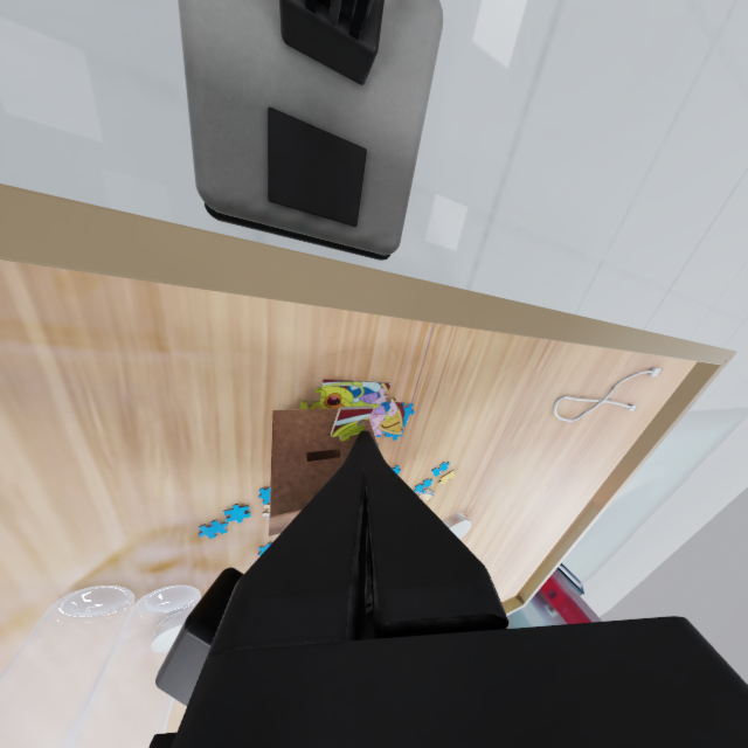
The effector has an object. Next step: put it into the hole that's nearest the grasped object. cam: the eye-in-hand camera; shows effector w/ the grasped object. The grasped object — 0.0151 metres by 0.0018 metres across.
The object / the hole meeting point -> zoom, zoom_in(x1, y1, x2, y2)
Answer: zoom_in(260, 380, 380, 500)
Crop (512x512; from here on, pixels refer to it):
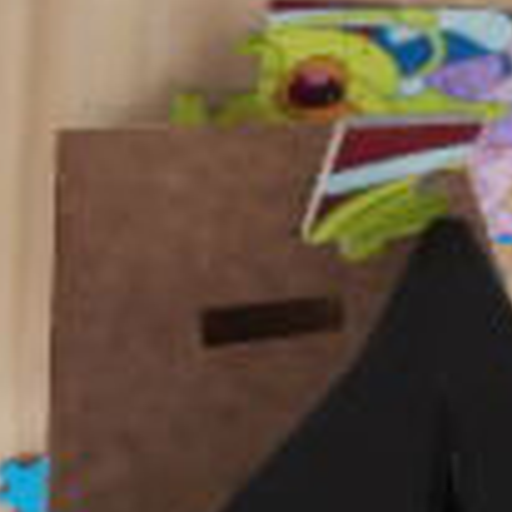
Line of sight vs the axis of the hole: 29°
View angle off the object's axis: 34°
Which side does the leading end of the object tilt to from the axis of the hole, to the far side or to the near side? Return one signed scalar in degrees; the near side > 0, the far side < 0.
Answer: 1
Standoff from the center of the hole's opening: 22 mm
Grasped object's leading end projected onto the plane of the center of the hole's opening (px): (322, 341)
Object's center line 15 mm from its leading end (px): (390, 178)
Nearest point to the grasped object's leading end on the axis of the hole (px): (304, 229)
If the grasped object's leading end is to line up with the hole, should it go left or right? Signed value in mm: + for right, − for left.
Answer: -7
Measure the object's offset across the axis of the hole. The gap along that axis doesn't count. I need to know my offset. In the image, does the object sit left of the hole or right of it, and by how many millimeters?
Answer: Right of it, 7 mm
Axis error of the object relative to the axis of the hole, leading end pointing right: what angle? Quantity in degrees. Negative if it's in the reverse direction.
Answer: 0
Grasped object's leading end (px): (359, 254)
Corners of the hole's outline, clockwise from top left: (200, 309), (339, 294), (346, 329), (203, 348)
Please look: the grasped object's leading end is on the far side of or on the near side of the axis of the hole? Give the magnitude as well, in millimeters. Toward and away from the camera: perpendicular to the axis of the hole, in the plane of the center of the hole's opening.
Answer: 1 mm to the near side
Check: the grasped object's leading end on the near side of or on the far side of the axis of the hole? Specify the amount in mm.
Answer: 1 mm to the near side
